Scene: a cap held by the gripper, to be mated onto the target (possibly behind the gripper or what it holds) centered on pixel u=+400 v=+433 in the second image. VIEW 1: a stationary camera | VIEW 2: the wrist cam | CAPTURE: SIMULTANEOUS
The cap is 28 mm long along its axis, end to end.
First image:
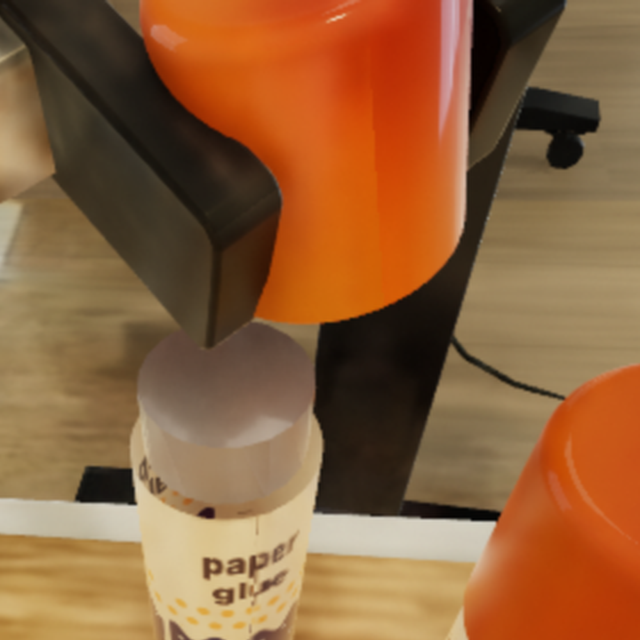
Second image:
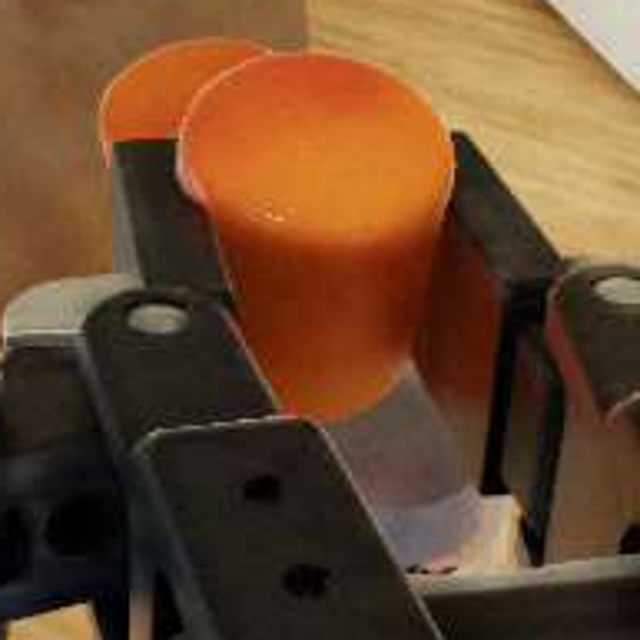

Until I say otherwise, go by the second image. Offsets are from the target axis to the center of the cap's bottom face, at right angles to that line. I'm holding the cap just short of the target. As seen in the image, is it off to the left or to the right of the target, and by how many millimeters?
To the left, 10.8 mm
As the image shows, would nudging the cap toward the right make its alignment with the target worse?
No
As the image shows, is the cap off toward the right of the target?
No
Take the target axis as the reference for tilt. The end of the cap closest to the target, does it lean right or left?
It leans left.
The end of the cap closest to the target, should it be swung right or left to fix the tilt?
It should be swung right.
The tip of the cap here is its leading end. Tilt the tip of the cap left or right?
Right
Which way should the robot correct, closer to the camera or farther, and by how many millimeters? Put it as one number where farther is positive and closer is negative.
-2.1 mm
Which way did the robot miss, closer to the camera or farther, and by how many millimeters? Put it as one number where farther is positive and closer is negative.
+2.1 mm
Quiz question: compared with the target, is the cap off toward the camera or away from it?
Away from it
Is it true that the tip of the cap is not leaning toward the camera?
Yes
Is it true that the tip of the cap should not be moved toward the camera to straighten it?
No
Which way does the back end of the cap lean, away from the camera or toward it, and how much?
Toward the camera, 4 degrees.
